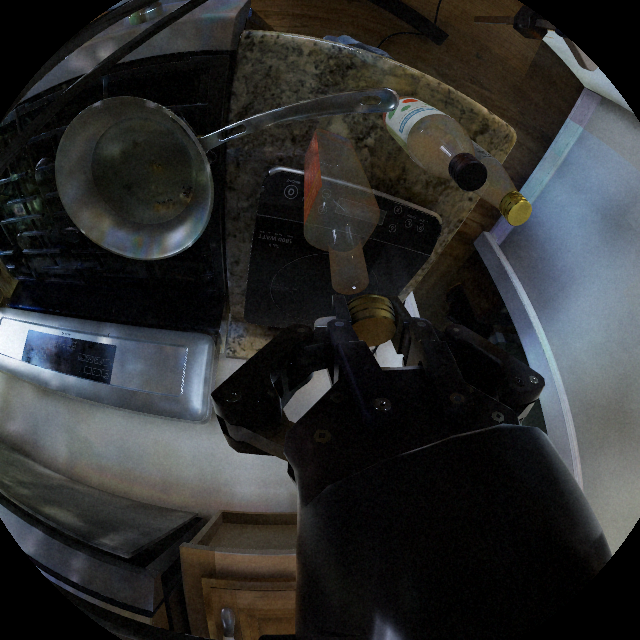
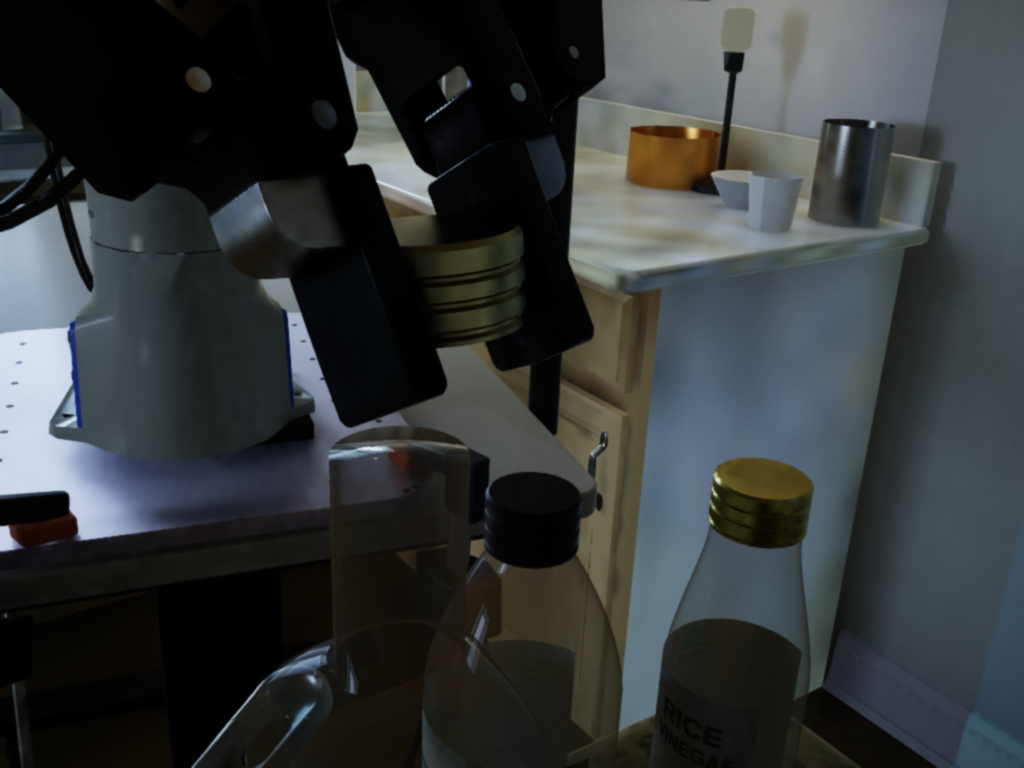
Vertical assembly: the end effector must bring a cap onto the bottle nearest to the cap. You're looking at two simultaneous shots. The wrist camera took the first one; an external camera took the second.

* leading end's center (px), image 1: x=367, y=311
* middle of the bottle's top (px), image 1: x=350, y=283
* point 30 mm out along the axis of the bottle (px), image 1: x=355, y=321
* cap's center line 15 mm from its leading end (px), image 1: x=371, y=331
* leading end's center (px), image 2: x=437, y=323
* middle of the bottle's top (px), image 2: x=399, y=454
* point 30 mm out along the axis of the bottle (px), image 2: x=399, y=290
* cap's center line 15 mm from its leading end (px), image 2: x=431, y=238
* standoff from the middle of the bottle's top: 22.6 mm
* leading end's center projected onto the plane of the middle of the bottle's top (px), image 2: x=436, y=441
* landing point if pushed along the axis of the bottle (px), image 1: x=362, y=283

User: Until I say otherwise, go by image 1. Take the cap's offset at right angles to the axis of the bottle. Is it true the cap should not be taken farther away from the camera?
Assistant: Yes

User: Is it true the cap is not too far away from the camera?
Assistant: No

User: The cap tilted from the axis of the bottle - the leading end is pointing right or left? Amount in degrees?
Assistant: 0 degrees

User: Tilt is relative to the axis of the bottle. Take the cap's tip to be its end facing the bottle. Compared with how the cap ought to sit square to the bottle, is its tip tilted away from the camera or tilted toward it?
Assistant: Away from the camera

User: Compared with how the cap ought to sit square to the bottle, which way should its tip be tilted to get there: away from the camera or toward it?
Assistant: Toward it
